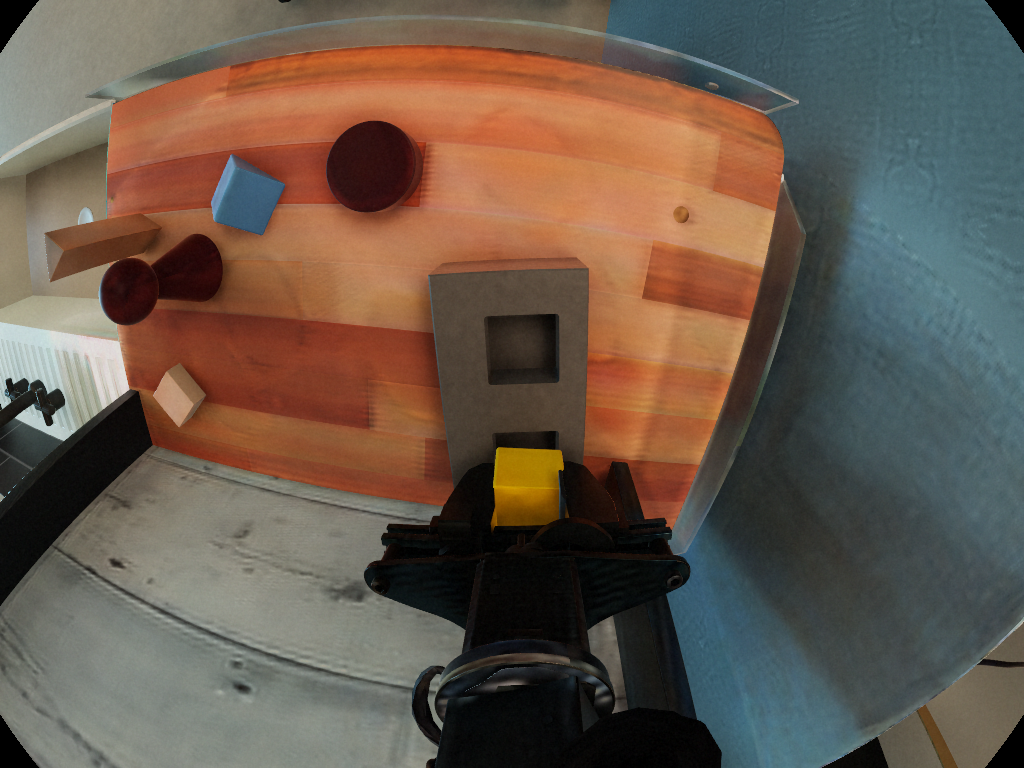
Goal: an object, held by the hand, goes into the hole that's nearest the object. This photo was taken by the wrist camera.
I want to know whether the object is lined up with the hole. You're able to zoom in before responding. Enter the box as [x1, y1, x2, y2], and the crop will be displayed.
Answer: [470, 400, 600, 530]
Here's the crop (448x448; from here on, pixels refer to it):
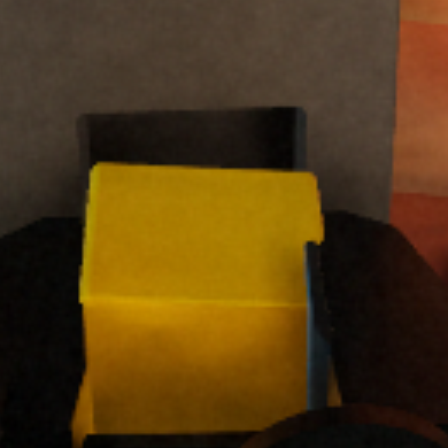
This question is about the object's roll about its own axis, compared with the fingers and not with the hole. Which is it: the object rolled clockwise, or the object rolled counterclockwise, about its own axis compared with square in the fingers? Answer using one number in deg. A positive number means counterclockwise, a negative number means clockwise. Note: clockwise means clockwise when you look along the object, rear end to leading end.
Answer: -5.1
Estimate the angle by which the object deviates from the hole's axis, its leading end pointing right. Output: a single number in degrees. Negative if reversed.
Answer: 0.5
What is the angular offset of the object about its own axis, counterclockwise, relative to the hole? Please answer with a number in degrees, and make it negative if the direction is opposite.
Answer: -5.0
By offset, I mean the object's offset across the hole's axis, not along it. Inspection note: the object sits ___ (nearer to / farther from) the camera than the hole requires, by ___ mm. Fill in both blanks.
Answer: Farther from, 4.4 mm
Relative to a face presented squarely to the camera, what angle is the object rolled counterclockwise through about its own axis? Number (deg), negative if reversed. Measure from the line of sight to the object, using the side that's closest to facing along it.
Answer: -4.6
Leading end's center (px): (197, 254)
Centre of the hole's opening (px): (194, 205)
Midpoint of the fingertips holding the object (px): (198, 303)
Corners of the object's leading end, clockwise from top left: (91, 158), (316, 168), (293, 340), (86, 331)
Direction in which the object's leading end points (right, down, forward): [0.02, -0.42, 0.91]
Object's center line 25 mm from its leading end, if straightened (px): (201, 380)
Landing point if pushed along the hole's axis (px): (196, 232)
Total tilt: 0.6 deg
